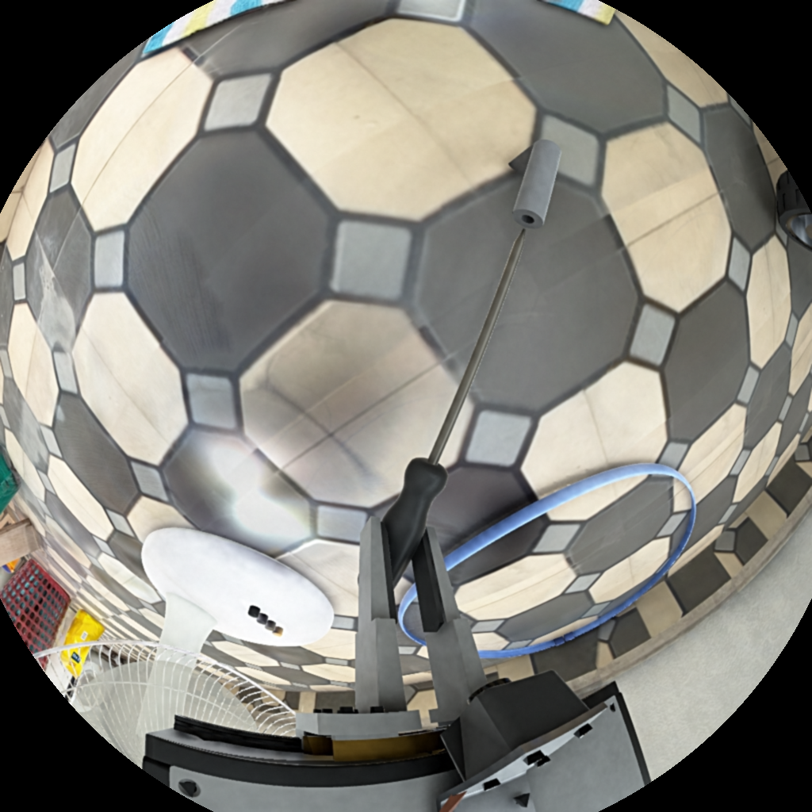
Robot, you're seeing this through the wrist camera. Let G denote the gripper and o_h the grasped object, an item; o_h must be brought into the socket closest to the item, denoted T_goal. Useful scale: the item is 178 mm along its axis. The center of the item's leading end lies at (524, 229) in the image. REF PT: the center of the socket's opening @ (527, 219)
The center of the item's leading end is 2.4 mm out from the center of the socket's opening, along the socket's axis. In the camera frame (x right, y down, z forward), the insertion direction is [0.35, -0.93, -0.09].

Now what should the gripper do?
Move the item 5.2 mm toward the camera. Then guide it straight in.
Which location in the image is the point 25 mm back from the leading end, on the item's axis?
(507, 278)
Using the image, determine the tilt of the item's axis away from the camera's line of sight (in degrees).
59 deg
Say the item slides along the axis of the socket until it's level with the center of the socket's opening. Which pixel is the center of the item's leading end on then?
(525, 225)
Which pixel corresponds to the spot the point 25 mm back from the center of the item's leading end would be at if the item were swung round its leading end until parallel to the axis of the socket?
(508, 277)
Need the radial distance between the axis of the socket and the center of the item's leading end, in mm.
5.2 mm
